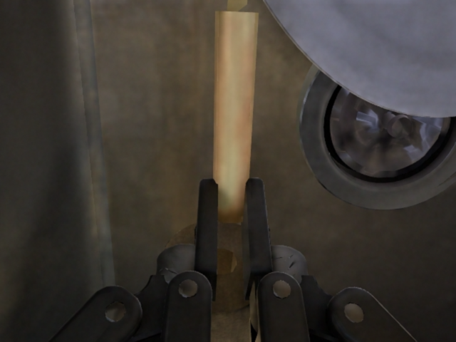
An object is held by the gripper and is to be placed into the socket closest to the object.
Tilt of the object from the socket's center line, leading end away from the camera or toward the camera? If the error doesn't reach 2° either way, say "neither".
toward
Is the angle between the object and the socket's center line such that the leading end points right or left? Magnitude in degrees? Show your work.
Leading end at [229, 216]
50 mm back along its center line: [238, 82]
If it were straight, that would be at [241, 96]
The difference has a component of 3.5 px left
At about 3.27 px/mm, that's 3.5 / 3.27 = 1.1 mm
Its tail end leans asin(1.1 / 50) = 1° that way, so its leading end points right
Answer: right, 1°
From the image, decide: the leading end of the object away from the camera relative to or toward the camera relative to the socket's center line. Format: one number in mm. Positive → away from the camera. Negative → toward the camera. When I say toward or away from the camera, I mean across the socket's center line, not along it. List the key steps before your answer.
Leading end at [229, 216], socket at [216, 260]
Gap along the axis ≈ 17.8 mm
Pushed straight in, it lands at [226, 246]
Its miss has a component of 15.4 px away from the camera
Scale that way ≈ 2.02 px/mm
Offset = 15.4 / 2.02 = 7.6 mm
Answer: 7.6
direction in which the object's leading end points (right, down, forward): [-0.05, 0.91, 0.40]
